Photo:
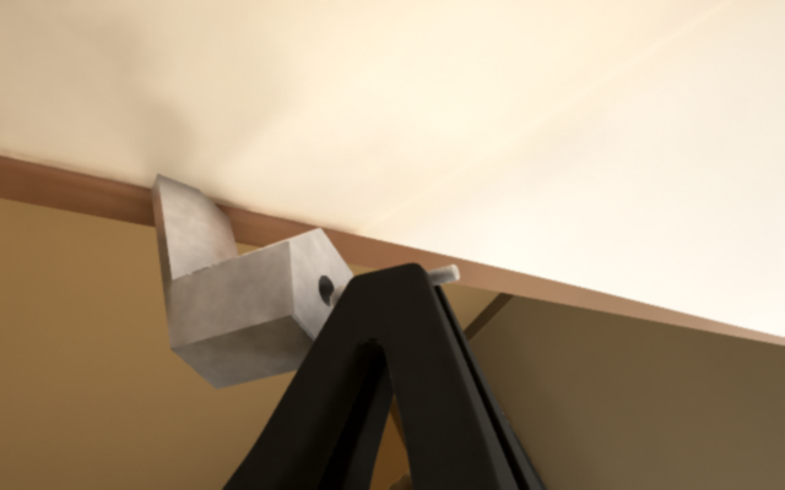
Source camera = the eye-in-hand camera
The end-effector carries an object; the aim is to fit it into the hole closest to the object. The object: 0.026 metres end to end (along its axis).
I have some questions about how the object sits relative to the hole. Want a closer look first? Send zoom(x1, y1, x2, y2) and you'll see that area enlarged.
zoom(190, 180, 460, 450)
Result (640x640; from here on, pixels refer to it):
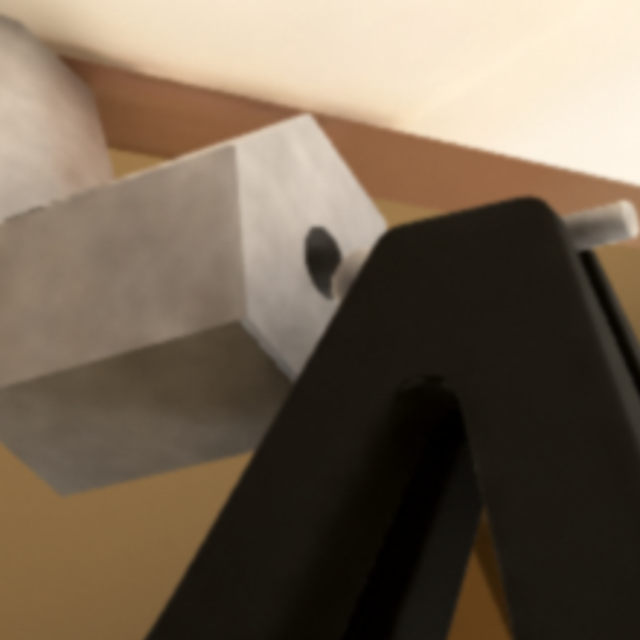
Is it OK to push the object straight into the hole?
Not yet. Tilt the object's rear end 6° farther from the camera, pivoting on its leading end. Shift the object 3 mm up in the image and 4 mm farther from the camera. Then slide it straight in.
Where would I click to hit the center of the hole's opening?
(325, 263)
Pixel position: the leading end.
(343, 289)
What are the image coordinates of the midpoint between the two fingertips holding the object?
(488, 234)
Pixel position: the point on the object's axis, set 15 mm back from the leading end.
(501, 252)
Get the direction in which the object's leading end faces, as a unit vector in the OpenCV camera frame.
[-0.86, 0.24, 0.44]
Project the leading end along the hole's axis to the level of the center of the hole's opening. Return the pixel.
(310, 299)
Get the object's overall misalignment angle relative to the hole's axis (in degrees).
6
